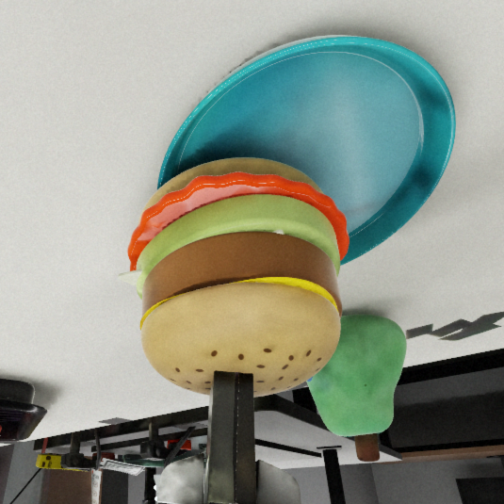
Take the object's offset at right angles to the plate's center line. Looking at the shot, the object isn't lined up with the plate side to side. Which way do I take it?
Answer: Right
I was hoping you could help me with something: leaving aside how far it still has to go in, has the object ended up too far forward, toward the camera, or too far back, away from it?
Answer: back
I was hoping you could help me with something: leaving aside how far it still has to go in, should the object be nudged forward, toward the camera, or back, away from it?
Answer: forward
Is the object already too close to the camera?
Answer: No
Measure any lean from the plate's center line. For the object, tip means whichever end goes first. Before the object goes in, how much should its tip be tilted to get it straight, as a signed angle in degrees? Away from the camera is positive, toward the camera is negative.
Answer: +3.0°
